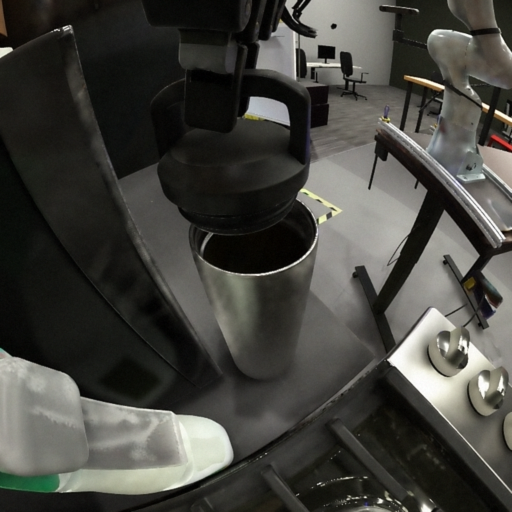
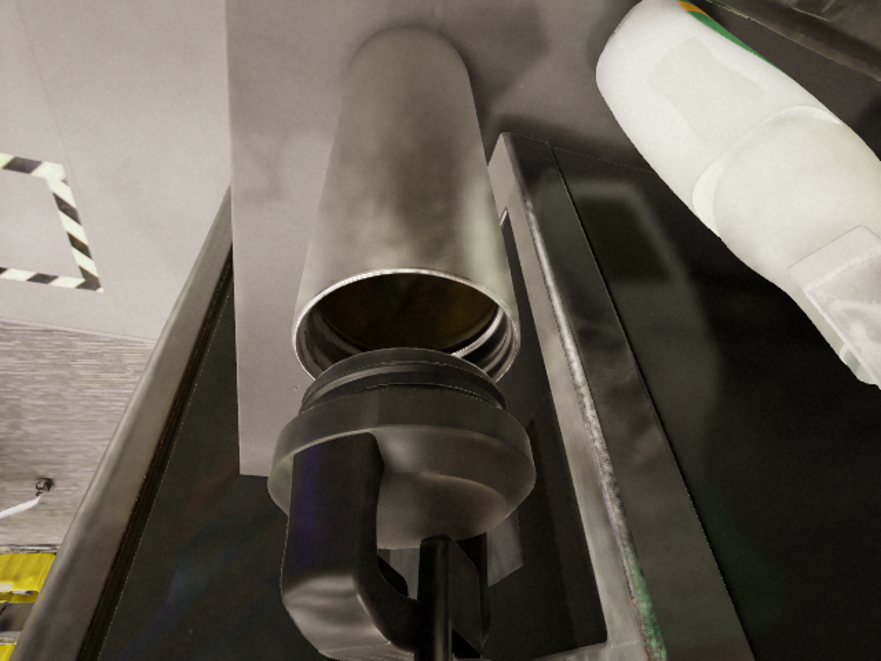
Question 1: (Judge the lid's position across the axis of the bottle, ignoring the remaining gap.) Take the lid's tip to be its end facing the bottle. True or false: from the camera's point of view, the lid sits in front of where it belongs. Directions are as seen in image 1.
False
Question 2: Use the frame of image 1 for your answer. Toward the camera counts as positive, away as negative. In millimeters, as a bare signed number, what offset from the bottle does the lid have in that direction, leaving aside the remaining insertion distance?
-9.0
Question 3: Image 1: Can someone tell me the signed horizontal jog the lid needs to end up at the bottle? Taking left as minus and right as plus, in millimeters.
+7.2 mm
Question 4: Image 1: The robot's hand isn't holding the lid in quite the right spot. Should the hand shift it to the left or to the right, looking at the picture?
It should shift it to the right.
